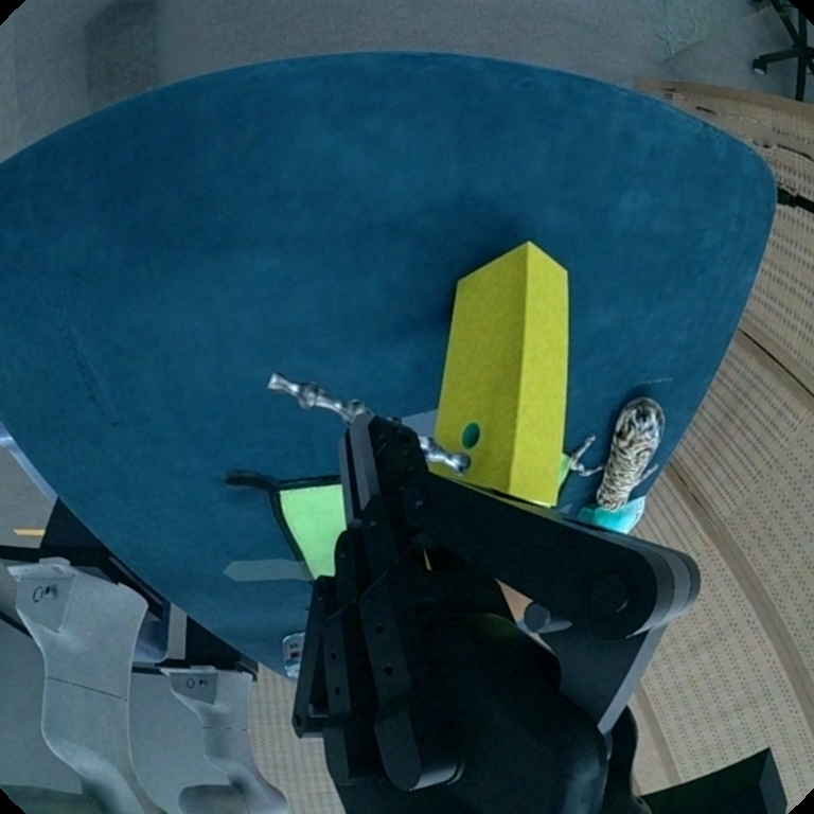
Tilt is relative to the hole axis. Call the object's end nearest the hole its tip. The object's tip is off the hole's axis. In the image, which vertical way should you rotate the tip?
Up
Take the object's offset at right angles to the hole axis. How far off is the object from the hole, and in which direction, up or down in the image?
13 mm down
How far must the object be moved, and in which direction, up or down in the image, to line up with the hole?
13 mm up
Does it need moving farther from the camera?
Yes.
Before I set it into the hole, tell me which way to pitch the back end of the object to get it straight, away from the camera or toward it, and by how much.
Toward the camera by 5°
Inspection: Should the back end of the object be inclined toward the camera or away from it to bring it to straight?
The back end should be inclined 5° toward the camera.
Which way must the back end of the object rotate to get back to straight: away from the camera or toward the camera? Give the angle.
Toward the camera, 5°
